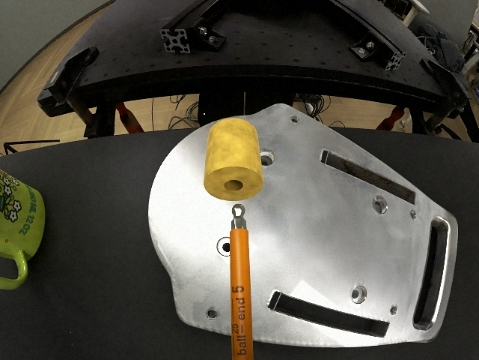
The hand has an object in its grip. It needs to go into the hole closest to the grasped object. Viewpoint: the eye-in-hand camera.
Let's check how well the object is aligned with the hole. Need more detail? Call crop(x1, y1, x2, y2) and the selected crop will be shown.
crop(190, 170, 290, 270)
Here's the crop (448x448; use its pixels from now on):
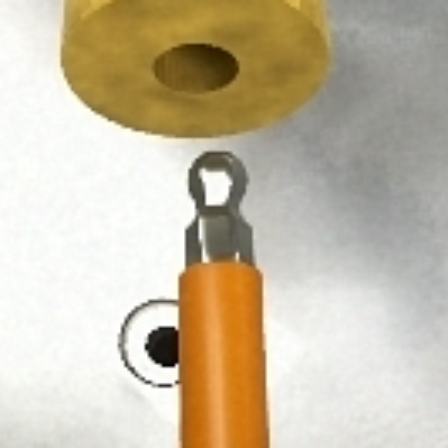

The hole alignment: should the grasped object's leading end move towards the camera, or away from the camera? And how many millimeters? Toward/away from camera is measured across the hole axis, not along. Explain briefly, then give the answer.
Leading end at (216,158), hole at (195,69)
Gap along the axis ≈ 10.3 mm
Pushed straight in, it lands at (214,71)
Its miss has a component of 2.3 px away from the camera
Scale that way ≈ 5.64 px/mm
Offset = 2.3 / 5.64 = 0.4 mm
Answer: towards, 0.4 mm

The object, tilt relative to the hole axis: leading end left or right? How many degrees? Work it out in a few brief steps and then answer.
Leading end at (216,158)
20 mm back along its center line: (222,360)
If it were straight, that would be at (223,355)
The difference has a component of 0.5 px left
At about 11.44 px/mm, that's 0.5 / 11.44 = 0.0 mm
Its back end leans asin(0.0 / 20) = 0° that way
Answer: 0°

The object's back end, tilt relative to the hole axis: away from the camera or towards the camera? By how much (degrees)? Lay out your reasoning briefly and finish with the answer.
If it were straight, the object would be seen about 60° from end-on
It's seen about 65° from end-on
Its back end leans 65 - 60 = 5° away from the camera, so its leading end points towards the camera
Answer: away, 5°
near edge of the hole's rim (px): (194,43)
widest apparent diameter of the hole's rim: 86 px
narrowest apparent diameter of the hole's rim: 50 px
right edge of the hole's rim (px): (238,68)
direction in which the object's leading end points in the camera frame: [-0.03, -0.85, 0.53]
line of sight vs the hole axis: 55°
